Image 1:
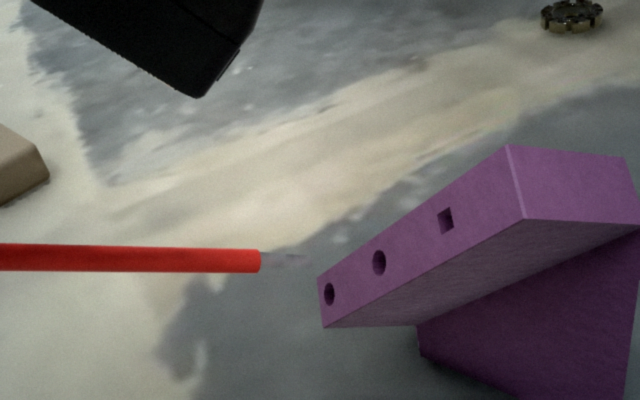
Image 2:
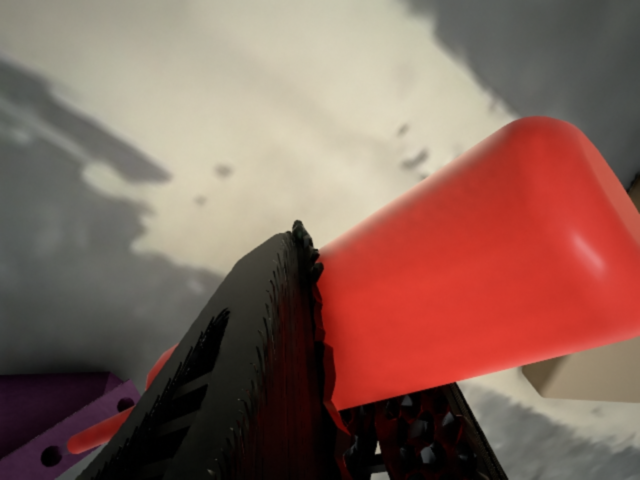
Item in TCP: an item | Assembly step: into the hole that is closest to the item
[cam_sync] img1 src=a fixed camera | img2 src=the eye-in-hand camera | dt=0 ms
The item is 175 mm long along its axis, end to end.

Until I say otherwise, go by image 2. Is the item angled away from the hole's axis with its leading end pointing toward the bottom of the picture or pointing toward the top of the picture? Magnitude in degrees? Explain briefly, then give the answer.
Leading end at (63, 450)
50 mm back along its center line: (121, 424)
If it were straight, that would be at (116, 425)
The difference has a component of 1.4 px toward the top of the picture
At about 4.05 px/mm, that's 1.4 / 4.05 = 0.3 mm
Its back end leans asin(0.3 / 50) = 0° that way
So: 0 degrees
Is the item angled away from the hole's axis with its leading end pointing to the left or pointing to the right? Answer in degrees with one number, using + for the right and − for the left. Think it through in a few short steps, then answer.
Leading end at (63, 450)
50 mm back along its center line: (121, 424)
If it were straight, that would be at (116, 425)
The difference has a component of 4.1 px to the right
At about 3.76 px/mm, that's 4.1 / 3.76 = 1.1 mm
Its back end leans asin(1.1 / 50) = 1° that way, so its leading end points to the left
So: -1
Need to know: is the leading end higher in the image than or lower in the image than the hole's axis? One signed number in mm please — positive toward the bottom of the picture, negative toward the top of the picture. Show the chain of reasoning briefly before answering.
Leading end at (63, 450), hole at (51, 456)
Gap along the axis ≈ 21.5 mm
Pushed straight in, it lands at (46, 457)
Its miss has a component of 2.1 px toward the bottom of the picture
Scale that way ≈ 3.11 px/mm
Offset = 2.1 / 3.11 = 0.7 mm
So: 0.7
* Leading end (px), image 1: (309, 262)
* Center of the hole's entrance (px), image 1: (379, 262)
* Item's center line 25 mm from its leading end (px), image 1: (213, 260)
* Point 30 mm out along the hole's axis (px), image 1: (276, 261)
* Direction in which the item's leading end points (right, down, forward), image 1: [0.91, 0.05, 0.42]
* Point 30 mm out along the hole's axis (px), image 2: (76, 444)
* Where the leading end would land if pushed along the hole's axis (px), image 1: (382, 263)
